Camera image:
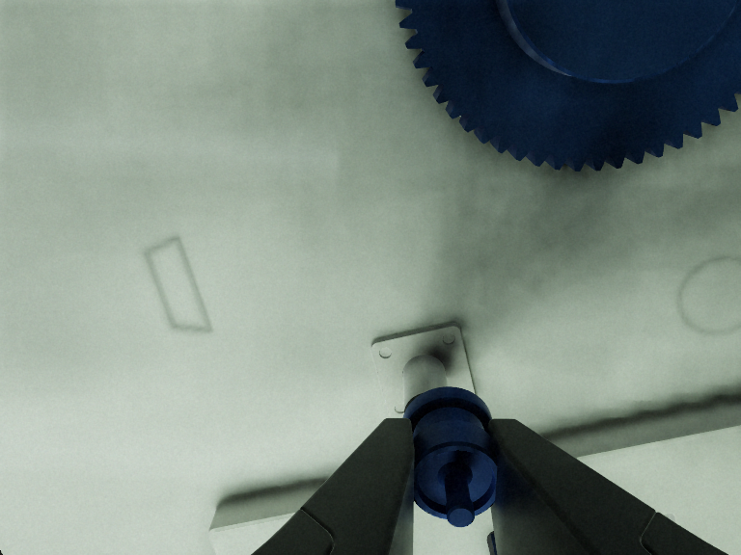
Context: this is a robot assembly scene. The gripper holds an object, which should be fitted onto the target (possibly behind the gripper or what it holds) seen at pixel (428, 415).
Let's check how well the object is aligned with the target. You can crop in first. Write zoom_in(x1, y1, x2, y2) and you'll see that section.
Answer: zoom_in(290, 290, 550, 550)
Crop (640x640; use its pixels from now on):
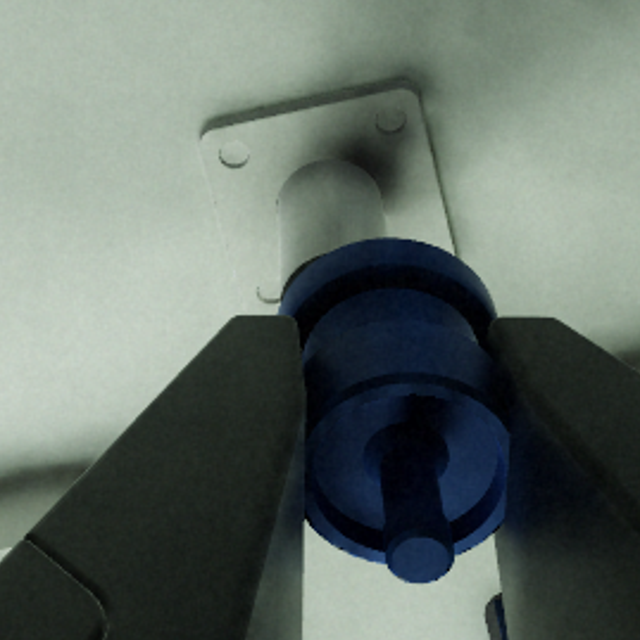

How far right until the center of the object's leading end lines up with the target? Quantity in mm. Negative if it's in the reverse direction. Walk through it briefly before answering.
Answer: Leading end at [385, 330], target at [340, 308]
Gap along the axis ≈ 6.5 mm
Pushed straight on, it lands at [378, 281]
Its miss has a component of 41.4 px right
Scale that way ≈ 14.34 px/mm
Offset = 41.4 / 14.34 = 2.9 mm
So: -2.9

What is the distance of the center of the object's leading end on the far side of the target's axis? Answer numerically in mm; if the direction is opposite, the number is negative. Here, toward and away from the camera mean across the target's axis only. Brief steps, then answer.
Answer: Leading end at [385, 330], target at [340, 308]
Gap along the axis ≈ 6.5 mm
Pushed straight on, it lands at [378, 281]
Its miss has a component of 22.7 px toward the camera
Scale that way ≈ 12.57 px/mm
Offset = 22.7 / 12.57 = 1.8 mm
So: -1.8

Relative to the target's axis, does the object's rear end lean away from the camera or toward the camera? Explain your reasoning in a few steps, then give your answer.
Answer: If it were straight, the object would be seen about 31° from end-on
It's seen about 33° from end-on
Its rear end leans 33 - 31 = 2° away from the camera, so its leading end points toward the camera
So: Away
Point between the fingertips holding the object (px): [371, 396]
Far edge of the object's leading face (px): [396, 423]
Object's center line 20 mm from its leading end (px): [413, 529]
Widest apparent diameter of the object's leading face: 224 px
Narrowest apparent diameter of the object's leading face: 189 px
